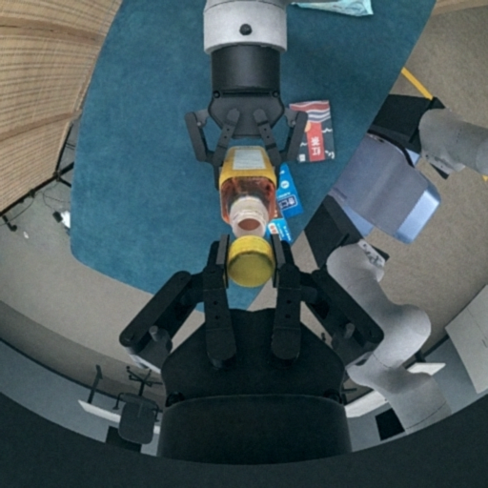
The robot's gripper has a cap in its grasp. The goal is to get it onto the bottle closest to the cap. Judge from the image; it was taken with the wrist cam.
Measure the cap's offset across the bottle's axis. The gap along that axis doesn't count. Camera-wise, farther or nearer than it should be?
Farther
